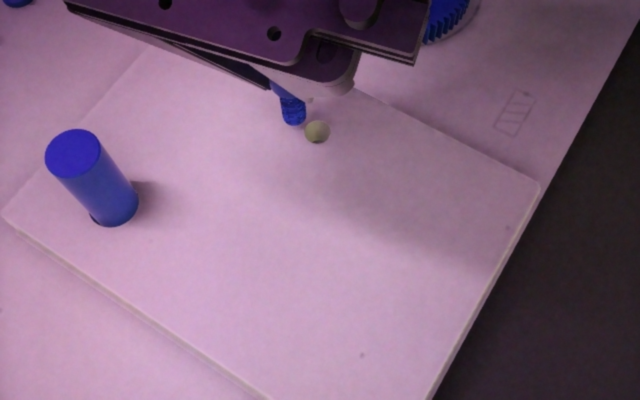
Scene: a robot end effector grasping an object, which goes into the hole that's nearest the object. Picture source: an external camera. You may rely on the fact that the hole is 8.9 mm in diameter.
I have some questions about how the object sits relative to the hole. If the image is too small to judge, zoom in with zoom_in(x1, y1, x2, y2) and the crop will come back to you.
zoom_in(250, 60, 350, 160)
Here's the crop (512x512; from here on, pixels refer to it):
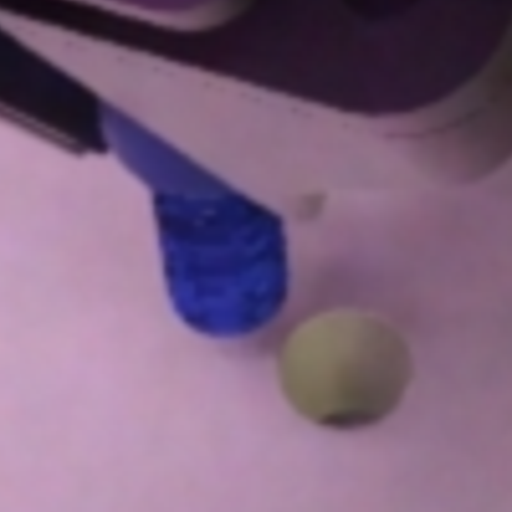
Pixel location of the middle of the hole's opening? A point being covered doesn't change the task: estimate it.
(345,368)
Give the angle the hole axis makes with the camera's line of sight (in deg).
30°
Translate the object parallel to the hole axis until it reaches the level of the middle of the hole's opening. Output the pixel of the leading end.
(231,312)
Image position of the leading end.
(228,284)
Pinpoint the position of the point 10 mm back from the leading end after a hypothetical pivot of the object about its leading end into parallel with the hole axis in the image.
(217,203)
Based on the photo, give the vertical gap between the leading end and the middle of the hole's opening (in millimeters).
4 mm
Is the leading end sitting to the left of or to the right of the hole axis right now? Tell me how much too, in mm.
left, 7 mm
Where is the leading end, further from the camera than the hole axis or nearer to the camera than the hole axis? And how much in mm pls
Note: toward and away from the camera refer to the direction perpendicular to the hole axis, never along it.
further, 5 mm
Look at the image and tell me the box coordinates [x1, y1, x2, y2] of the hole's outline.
[279, 311, 411, 425]
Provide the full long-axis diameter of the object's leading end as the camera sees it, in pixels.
123 px
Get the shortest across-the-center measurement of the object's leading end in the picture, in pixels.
105 px
